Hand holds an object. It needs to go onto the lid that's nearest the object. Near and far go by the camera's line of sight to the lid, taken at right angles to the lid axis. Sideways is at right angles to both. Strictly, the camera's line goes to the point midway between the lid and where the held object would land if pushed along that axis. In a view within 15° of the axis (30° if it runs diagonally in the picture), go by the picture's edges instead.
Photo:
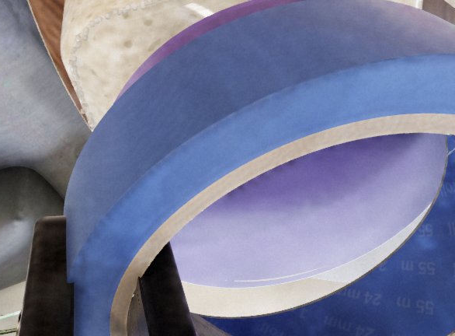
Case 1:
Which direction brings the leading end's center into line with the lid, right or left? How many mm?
1.4 mm right

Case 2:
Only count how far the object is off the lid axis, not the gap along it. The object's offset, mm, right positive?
-1.4 mm

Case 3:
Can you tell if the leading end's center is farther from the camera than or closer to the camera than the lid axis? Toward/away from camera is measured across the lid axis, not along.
Closer

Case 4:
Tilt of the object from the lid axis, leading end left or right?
Left

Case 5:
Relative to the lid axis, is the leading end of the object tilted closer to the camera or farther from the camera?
Farther

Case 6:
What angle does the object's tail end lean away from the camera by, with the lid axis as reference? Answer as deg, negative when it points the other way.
-4.8

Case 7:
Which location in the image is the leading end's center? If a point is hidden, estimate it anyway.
(282, 217)

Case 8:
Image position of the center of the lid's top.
(280, 196)

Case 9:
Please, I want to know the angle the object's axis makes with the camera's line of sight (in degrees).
50.0

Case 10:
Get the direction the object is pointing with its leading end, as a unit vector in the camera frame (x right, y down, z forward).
[-0.15, -0.60, 0.78]

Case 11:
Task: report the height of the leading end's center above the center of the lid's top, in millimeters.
12.0

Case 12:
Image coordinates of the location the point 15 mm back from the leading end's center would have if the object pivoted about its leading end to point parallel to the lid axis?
(303, 274)

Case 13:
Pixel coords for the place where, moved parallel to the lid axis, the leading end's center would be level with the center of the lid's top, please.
(268, 179)

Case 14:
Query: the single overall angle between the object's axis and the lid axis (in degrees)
7.9

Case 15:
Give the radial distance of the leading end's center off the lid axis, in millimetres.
8.3
